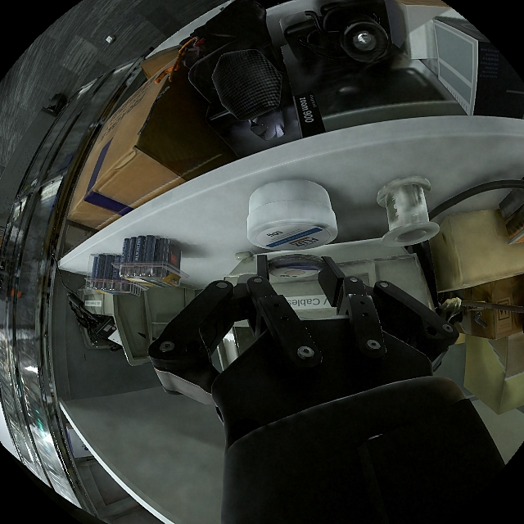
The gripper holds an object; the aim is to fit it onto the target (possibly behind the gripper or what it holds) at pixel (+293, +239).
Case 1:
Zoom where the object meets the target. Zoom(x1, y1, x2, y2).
zoom(190, 140, 360, 310)
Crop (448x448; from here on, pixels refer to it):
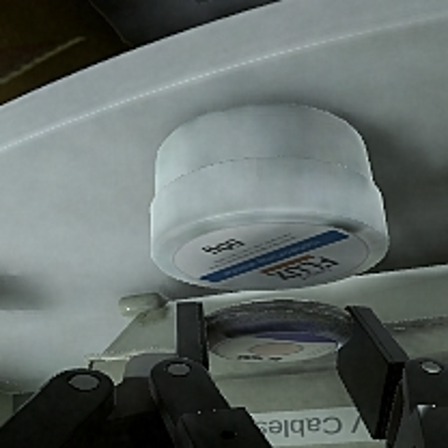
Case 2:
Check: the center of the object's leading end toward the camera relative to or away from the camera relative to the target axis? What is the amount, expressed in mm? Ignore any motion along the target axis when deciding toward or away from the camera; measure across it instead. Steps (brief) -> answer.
Leading end at (274, 312), target at (272, 260)
Gap along the axis ≈ 7.6 mm
Pushed straight on, it lands at (272, 285)
Its miss has a component of 24.8 px away from the camera
Scale that way ≈ 1.2 px/mm
Offset = 24.8 / 1.2 = 20.7 mm
Answer: Away, 20.7 mm
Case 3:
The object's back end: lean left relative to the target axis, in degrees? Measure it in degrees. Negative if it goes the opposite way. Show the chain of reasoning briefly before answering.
Leading end at (274, 312)
10 mm back along its center line: (275, 347)
If it were straight, that would be at (276, 347)
The difference has a component of 0.5 px left
At about 3.65 px/mm, that's 0.5 / 3.65 = 0.1 mm
Its back end leans asin(0.1 / 10) = 1° that way, so its leading end points right
Answer: 1
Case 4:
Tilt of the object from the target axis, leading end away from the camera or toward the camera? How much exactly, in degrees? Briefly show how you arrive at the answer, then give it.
If it were straight, the object would be seen about 75° from end-on
It's seen about 73° from end-on
Its back end leans 75 - 73 = 2° toward the camera, so its leading end points away from the camera
Answer: Away, 2°
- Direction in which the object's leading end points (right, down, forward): [0.00, -0.96, 0.28]
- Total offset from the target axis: 20.7 mm
